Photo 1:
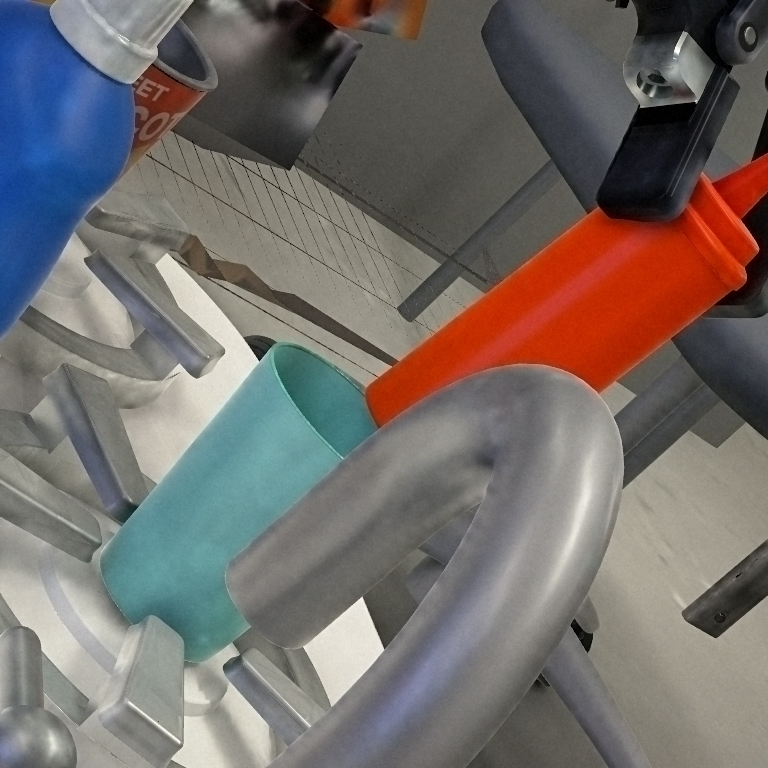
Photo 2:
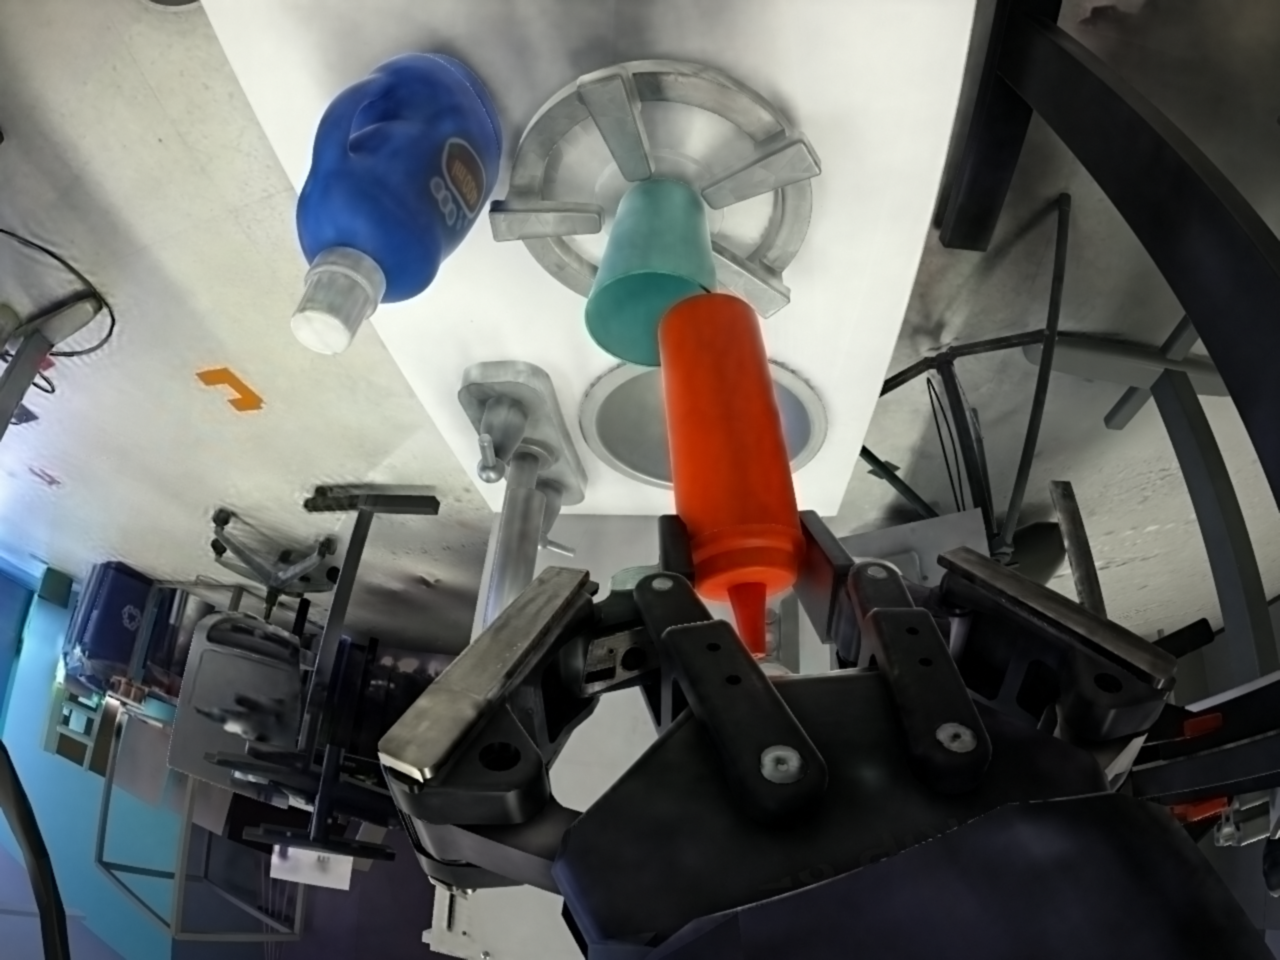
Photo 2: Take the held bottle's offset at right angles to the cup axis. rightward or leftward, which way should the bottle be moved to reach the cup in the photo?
leftward
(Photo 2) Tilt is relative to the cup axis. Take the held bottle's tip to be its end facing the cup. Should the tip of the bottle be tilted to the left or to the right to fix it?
The tip should be tilted to the right.
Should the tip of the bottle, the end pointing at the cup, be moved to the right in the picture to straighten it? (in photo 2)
Yes
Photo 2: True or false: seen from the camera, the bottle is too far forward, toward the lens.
True
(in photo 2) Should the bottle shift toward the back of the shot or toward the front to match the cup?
Toward the back
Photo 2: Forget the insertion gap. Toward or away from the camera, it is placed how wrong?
Too much toward the camera
